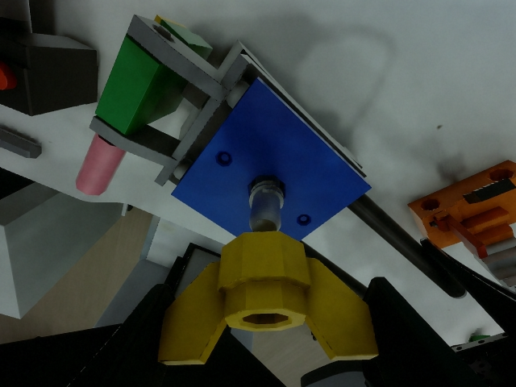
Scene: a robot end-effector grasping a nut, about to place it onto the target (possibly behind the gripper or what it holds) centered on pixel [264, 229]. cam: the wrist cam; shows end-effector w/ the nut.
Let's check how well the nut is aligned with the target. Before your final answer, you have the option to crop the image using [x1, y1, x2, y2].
[170, 180, 370, 380]
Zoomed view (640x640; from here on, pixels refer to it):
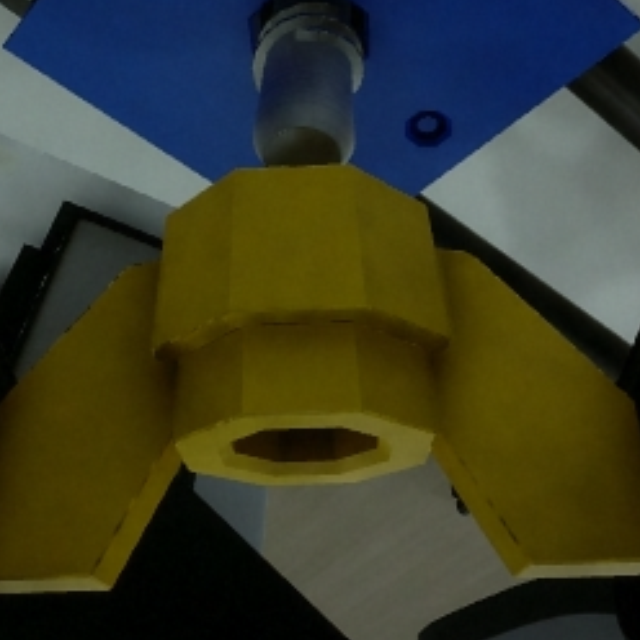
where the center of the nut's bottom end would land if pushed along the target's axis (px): [301, 172]

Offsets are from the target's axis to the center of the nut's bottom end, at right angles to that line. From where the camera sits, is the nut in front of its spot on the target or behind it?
behind

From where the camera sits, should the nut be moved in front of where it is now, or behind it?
in front
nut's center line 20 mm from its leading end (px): [303, 387]

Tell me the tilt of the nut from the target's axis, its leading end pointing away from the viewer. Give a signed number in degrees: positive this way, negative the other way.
-14

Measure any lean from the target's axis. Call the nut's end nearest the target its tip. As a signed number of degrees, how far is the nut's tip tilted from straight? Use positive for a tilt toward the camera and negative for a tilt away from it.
+14°
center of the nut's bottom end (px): [297, 233]
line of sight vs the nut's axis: 61°
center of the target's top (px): [302, 158]
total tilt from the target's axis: 15°
